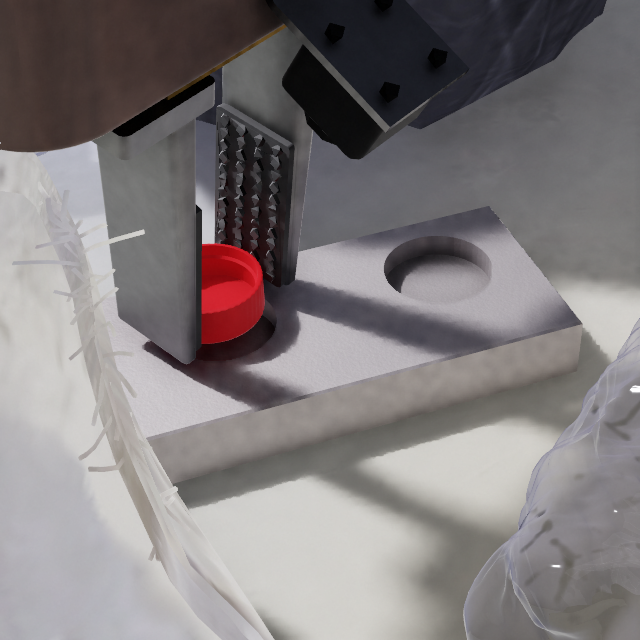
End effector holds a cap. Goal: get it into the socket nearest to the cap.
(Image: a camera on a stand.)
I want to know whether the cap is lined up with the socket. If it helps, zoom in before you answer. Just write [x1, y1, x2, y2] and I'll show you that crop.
[120, 200, 350, 430]
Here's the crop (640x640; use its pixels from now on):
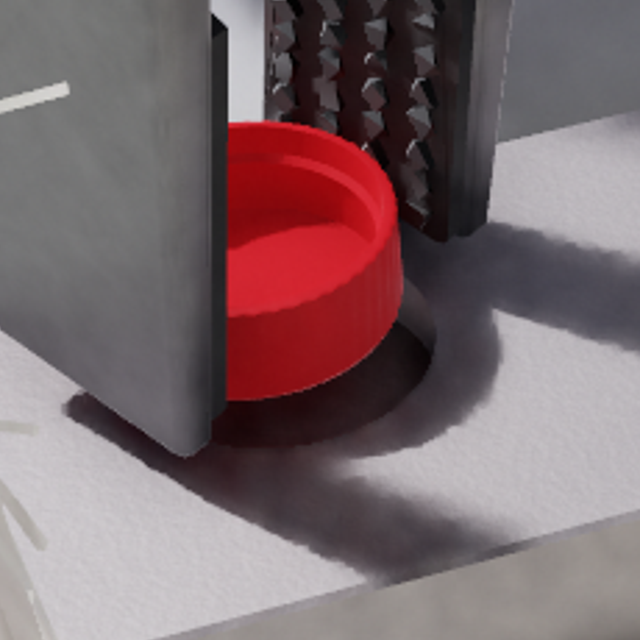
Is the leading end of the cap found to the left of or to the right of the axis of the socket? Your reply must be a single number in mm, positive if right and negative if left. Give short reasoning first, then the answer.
Lower end at (250, 304), socket at (278, 342)
Gap along the axis ≈ 2.9 mm
Pushed straight in, it lands at (253, 326)
Its miss has a component of 23.4 px left
Scale that way ≈ 10.14 px/mm
Offset = 23.4 / 10.14 = 2.3 mm
=> -2.3
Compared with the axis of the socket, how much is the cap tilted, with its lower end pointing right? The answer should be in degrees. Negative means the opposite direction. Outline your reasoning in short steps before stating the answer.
Lower end at (250, 304)
10 mm back along its center line: (241, 225)
If it were straight, that would be at (241, 225)
The difference has a component of 0.2 px left
At about 10.35 px/mm, that's 0.2 / 10.35 = 0.0 mm
Its back end leans asin(0.0 / 10) = 0° that way
=> 0
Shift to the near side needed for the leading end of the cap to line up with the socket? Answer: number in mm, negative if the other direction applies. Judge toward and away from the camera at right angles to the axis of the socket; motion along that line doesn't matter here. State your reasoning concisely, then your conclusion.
Lower end at (250, 304), socket at (278, 342)
Gap along the axis ≈ 2.9 mm
Pushed straight in, it lands at (253, 326)
Its miss has a component of 19.0 px to the far side
Scale that way ≈ 6.49 px/mm
Offset = 19.0 / 6.49 = 2.9 mm
=> 2.9
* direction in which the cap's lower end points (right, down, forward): [0.04, 0.76, 0.65]
